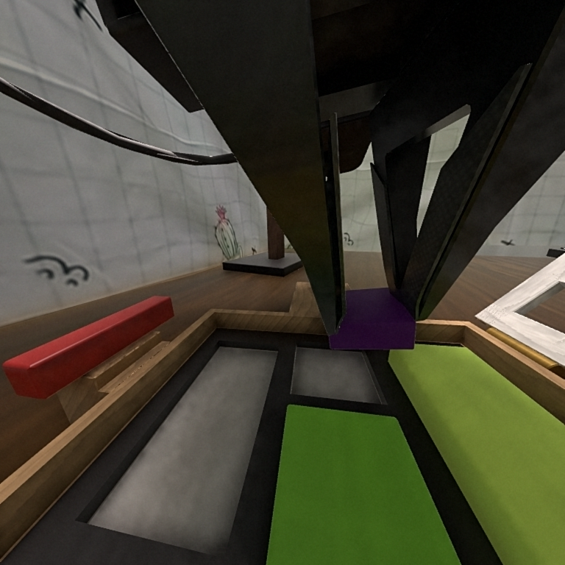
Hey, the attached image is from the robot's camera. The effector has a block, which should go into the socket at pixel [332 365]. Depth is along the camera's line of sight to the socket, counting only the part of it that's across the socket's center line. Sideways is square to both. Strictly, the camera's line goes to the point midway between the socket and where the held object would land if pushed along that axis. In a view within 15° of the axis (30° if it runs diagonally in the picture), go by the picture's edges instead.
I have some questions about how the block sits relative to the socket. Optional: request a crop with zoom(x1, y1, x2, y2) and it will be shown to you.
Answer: zoom(220, 240, 470, 490)
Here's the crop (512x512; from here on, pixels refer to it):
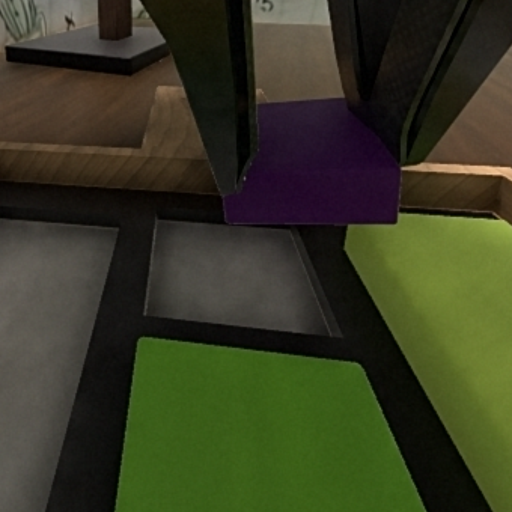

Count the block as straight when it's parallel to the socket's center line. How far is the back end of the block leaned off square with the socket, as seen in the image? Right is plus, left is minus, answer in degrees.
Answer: -7°

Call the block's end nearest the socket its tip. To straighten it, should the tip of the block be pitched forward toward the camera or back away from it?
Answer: The tip should be pitched forward toward the camera.

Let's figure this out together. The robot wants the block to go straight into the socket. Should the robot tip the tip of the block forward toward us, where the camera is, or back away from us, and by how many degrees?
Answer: Forward toward us, 8 degrees.

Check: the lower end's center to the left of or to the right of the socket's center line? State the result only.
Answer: right

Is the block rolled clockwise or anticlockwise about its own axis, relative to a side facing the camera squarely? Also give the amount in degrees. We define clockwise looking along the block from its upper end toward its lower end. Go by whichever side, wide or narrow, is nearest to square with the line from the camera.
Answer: anticlockwise, 8 degrees

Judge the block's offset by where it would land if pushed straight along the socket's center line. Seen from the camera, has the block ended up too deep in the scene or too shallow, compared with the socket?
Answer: Too deep

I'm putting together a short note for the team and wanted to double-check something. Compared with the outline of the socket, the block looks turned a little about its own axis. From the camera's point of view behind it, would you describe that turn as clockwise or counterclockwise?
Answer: Clockwise

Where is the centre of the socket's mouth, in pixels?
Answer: (229, 257)

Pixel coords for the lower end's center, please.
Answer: (293, 178)

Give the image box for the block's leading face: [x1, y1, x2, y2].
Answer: [224, 140, 399, 227]

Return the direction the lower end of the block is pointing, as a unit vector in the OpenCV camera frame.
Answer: [0.18, 0.92, 0.35]

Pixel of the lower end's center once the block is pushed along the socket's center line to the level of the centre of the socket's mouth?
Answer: (287, 227)

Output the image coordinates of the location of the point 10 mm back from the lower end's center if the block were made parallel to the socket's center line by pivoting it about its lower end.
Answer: (299, 132)

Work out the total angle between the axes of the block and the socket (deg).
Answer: 11 degrees
